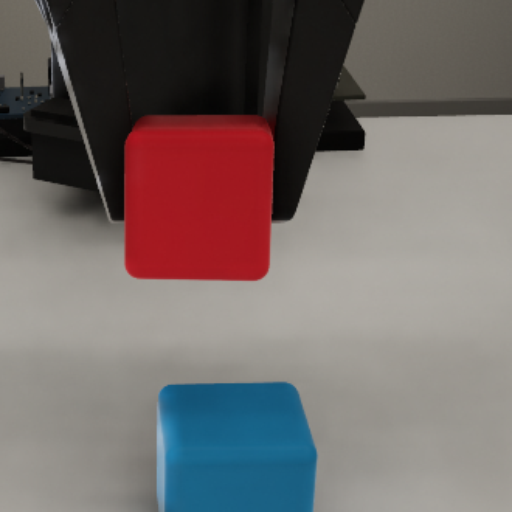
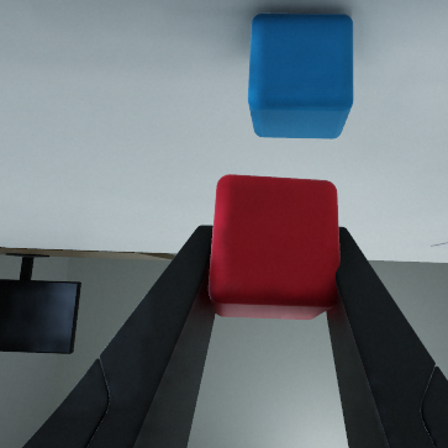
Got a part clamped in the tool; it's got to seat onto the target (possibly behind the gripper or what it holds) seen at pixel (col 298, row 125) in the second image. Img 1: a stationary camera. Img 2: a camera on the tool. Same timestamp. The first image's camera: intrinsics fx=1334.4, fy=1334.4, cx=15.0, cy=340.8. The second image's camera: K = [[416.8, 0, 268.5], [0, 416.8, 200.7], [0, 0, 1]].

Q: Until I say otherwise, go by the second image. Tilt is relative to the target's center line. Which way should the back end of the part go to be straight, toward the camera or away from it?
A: Away from the camera, by 11.6°.
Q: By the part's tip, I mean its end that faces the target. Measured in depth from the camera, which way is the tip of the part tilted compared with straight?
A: Away from the camera
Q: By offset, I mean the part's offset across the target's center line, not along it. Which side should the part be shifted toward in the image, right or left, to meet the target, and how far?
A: Right, 6.0 mm
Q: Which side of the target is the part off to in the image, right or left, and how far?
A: Left, 6.0 mm
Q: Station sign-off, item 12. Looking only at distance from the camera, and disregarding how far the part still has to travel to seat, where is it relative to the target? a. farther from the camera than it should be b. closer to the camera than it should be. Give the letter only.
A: b
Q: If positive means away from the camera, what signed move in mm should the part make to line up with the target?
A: +13.7 mm
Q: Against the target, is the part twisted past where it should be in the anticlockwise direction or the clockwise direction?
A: clockwise
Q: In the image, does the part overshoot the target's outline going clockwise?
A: Yes.
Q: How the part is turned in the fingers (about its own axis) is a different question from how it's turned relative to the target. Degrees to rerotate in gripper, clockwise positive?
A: -6.5°
